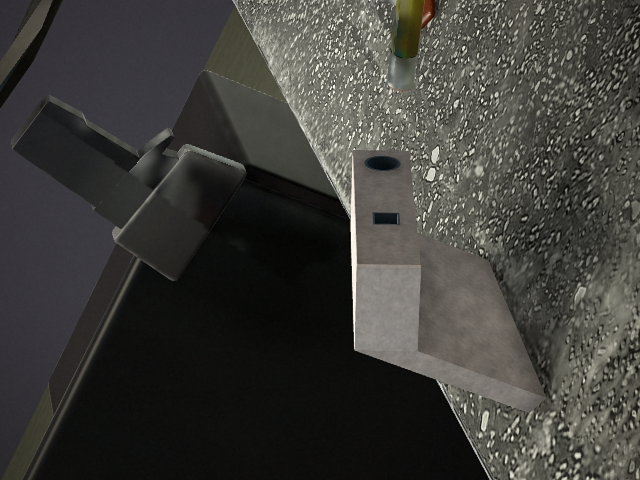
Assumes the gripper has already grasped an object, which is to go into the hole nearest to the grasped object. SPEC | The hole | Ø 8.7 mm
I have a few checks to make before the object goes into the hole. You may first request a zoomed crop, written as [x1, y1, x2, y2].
[280, 0, 540, 260]
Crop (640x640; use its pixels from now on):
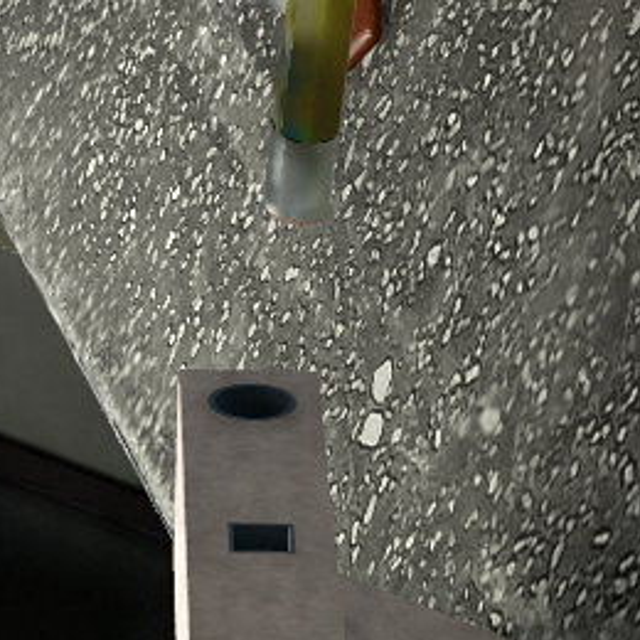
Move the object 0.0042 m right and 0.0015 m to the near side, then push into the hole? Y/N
No. That move goes the wrong way. Swing the object's tail end 4 degrees left and 10 degrees to the far side, pivoting on its leading end. Shift the object 0.0042 m left and 0.0015 m to the near side. Then guide it straight in.
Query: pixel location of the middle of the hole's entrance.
[252, 401]
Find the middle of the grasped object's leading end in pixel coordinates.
[295, 214]
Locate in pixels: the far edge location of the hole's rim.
[253, 385]
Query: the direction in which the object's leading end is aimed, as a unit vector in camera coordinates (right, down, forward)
[-0.08, 0.79, 0.60]
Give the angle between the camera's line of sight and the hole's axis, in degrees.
65 degrees
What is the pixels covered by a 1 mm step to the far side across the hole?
3.7
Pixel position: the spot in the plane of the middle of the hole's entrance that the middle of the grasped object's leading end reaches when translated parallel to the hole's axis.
[288, 397]
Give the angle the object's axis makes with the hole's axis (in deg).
11 degrees
